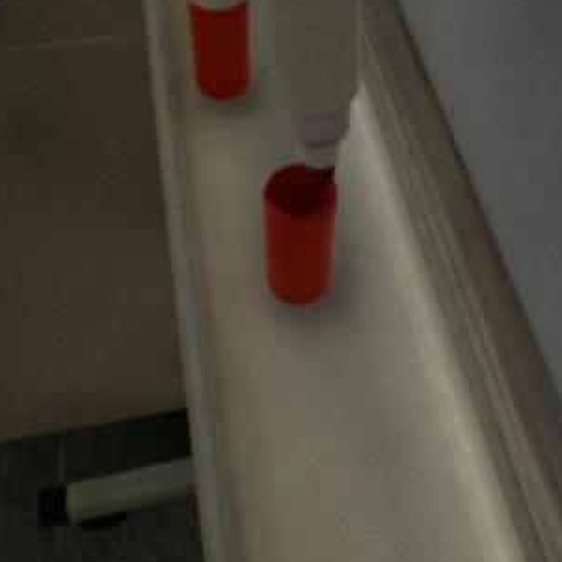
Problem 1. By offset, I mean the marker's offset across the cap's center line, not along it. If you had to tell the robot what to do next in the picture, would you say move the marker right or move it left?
I'd say move it left.
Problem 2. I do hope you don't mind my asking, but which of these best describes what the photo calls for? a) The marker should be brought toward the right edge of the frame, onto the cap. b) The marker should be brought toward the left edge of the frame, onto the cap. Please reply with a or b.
b
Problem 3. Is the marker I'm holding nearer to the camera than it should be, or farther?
It's nearer than it should be.
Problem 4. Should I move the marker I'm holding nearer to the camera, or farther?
I should move it farther.
